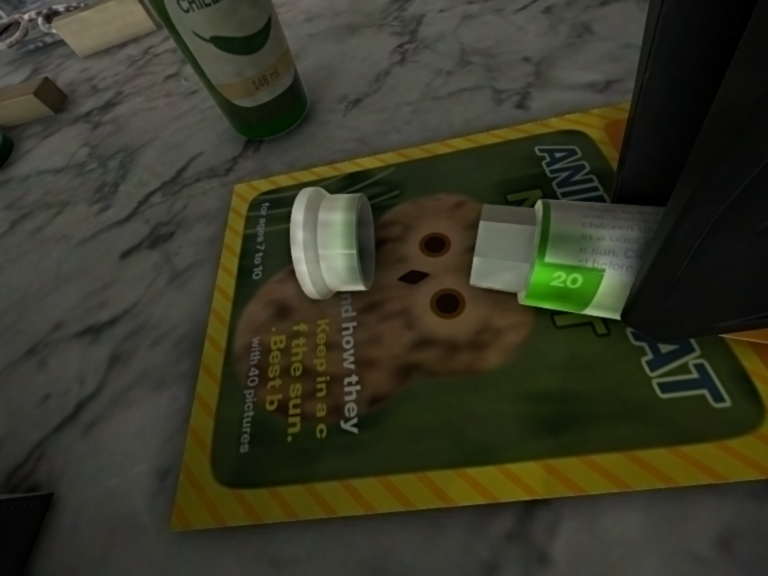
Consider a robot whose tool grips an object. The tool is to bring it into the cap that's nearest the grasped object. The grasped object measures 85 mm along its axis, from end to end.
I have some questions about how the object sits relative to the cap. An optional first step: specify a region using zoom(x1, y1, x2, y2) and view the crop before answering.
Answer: zoom(280, 130, 680, 530)
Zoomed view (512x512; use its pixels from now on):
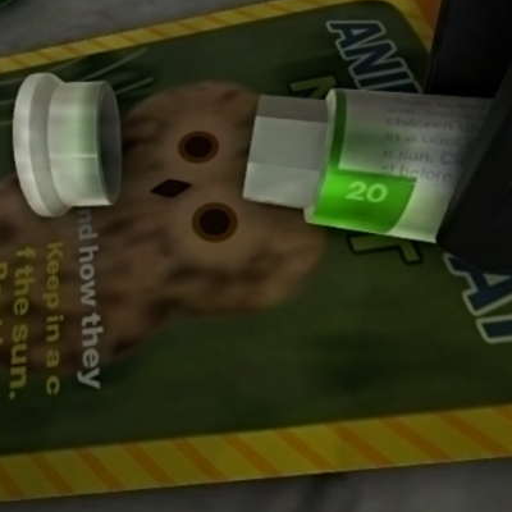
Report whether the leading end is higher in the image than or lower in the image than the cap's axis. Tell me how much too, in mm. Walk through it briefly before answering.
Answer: Leading end at (250, 149), cap at (111, 144)
Gap along the axis ≈ 32.0 mm
Pushed straight in, it lands at (111, 154)
Its miss has a component of 10.0 px down in the image
Scale that way ≈ 4.24 px/mm
Offset = 10.0 / 4.24 = 2.4 mm
So: lower, 2.4 mm
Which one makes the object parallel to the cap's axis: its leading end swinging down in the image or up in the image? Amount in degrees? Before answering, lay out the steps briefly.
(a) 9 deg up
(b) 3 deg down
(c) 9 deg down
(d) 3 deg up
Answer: Leading end at (250, 149)
30 mm back along its center line: (402, 167)
If it were straight, that would be at (394, 144)
The difference has a component of 21.8 px down in the image
At about 4.81 px/mm, that's 21.8 / 4.81 = 4.5 mm
Its rear end leans asin(4.5 / 30) = 9° that way, so its leading end points up in the image
So: c
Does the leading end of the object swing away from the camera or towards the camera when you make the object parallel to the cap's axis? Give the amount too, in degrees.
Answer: towards, 10 deg
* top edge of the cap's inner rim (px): (109, 89)
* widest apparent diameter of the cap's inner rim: 109 px
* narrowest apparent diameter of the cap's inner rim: 21 px
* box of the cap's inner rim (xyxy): [99, 88, 120, 197]
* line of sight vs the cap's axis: 79 deg
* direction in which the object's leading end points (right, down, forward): [-0.94, -0.16, 0.29]
